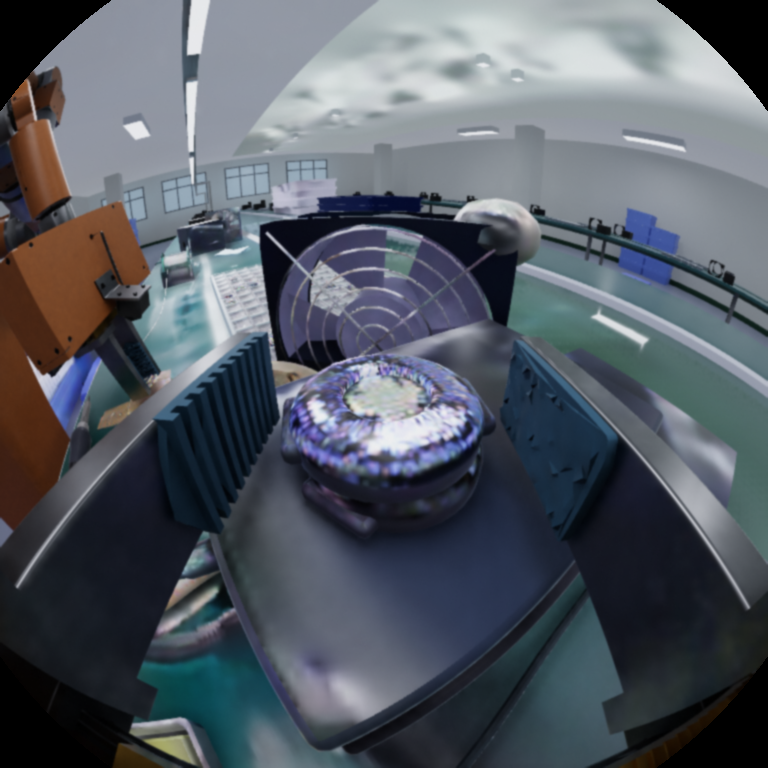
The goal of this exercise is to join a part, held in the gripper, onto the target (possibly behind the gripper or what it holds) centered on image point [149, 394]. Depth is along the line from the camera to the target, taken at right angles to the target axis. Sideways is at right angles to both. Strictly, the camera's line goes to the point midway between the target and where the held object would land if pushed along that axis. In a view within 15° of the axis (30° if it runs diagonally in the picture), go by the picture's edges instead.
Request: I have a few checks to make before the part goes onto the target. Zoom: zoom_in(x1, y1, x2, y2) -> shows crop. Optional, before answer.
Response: zoom_in(100, 340, 200, 440)
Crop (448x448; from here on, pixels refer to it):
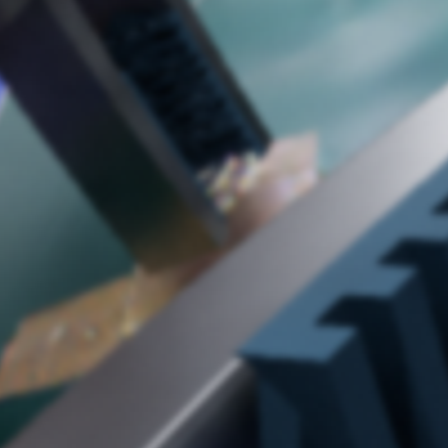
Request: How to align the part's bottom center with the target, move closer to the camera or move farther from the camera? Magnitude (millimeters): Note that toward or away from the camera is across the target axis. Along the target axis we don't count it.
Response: Hard to tell from this view: somewhere between 9.0 mm closer and 1.0 mm farther. A closer look or another angle would help.
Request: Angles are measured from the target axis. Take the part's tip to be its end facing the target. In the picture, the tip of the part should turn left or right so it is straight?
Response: left
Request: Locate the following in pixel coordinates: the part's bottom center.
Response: (207, 201)
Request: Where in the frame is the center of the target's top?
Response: (222, 244)
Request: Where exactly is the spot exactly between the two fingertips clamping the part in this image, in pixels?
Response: (208, 202)
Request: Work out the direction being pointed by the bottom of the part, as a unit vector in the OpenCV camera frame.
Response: [0.28, 0.70, 0.66]
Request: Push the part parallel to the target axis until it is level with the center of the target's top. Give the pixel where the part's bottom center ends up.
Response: (223, 238)
